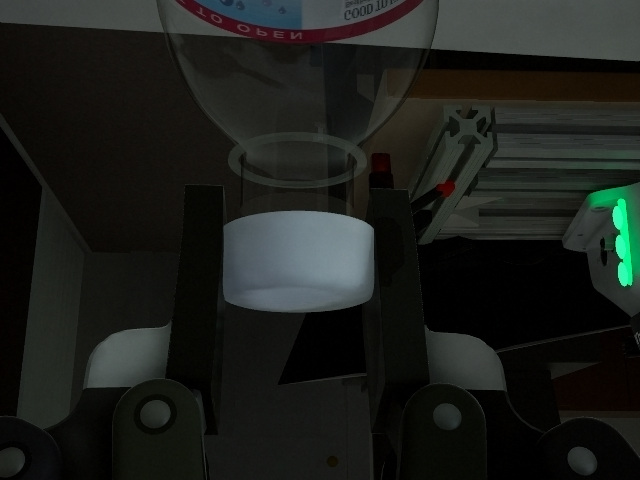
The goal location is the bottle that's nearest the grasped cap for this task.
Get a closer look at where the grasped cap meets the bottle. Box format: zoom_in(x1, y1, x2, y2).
zoom_in(160, 20, 460, 320)
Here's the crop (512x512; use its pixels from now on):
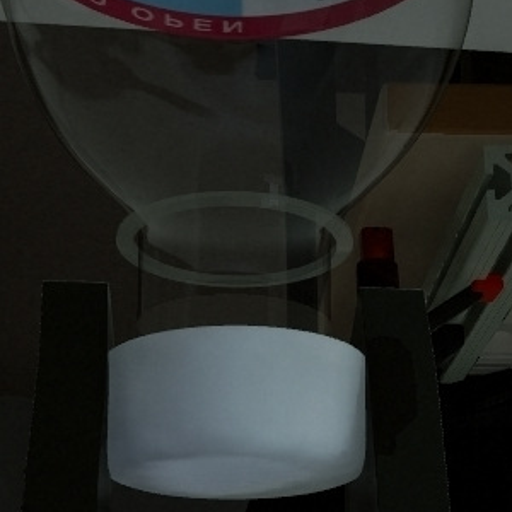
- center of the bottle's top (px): (234, 327)
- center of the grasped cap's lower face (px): (234, 366)
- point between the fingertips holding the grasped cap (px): (233, 348)
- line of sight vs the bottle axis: 71.2°
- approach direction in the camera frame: [0.00, -0.96, 0.29]
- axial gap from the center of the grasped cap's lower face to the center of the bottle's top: 8.5 mm
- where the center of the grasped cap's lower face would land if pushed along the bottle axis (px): (235, 290)
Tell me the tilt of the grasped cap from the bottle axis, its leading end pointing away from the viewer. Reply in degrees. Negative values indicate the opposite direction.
-0.6
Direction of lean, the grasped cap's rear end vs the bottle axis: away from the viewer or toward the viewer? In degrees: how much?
away, 0.6°
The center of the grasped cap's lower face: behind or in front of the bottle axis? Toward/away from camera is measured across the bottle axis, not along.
in front
